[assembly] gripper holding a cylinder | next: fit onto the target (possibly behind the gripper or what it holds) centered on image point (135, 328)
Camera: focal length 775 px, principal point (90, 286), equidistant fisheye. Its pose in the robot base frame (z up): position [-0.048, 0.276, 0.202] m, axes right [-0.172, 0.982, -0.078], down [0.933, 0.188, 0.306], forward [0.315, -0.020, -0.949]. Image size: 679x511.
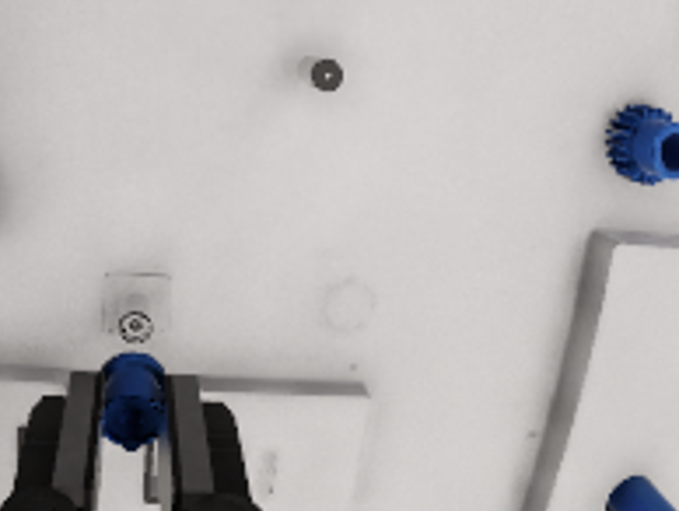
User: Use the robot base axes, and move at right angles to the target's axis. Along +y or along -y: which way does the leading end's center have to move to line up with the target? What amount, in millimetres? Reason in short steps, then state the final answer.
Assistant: Move right ≈ 0.0 mm, along [-0.13, 0.99, 0.00]
Move farther from the camera ≈ -0.1 mm, along [0.99, 0.13, 0.00]
y: 0.0 × 0.99 + -0.1 × 0.13 = 0.0 mm
Final answer: 0.0 mm
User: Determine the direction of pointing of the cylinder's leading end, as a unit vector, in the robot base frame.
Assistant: [-0.16, -0.05, -0.98]
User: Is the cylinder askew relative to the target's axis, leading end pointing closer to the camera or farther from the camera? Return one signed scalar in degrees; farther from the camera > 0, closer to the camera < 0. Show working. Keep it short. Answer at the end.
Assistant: If it were straight, the cylinder would be seen about 25° from end-on
It's seen about 34° from end-on
Its tail end leans 34 - 25 = 9° farther from the camera, so its leading end points closer to the camera
Final answer: -9
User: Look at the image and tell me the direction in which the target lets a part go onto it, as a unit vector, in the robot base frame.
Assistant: [0.00, 0.00, -1.00]
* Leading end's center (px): (131, 378)
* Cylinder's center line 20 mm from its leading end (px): (131, 438)
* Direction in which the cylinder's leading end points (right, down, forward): [0.05, -0.46, 0.88]
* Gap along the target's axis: 29.5 mm
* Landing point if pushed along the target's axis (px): (135, 328)
